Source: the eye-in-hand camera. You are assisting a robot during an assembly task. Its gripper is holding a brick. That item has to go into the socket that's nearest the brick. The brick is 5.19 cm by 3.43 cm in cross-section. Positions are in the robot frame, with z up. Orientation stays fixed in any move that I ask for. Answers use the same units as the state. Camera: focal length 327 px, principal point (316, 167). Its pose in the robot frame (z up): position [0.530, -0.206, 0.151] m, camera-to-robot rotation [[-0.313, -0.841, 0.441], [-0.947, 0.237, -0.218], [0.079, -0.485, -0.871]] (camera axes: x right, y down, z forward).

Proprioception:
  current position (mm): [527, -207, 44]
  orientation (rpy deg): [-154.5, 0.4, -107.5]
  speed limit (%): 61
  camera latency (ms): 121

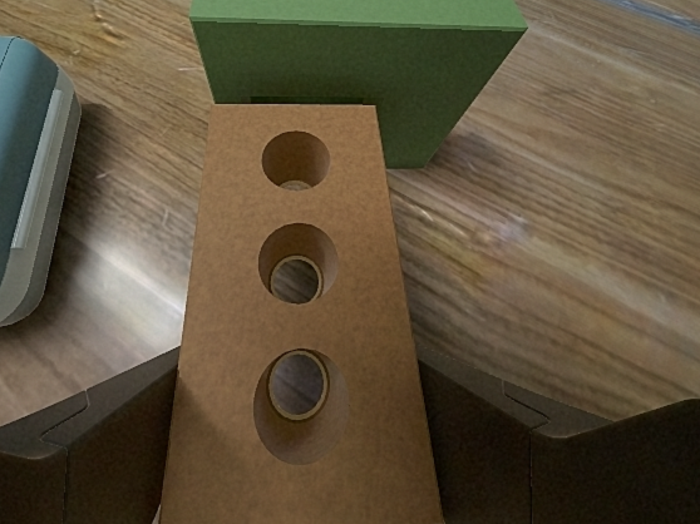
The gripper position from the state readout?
[527, -207, 44]
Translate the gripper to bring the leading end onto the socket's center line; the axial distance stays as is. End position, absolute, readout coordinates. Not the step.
[525, -214, 30]
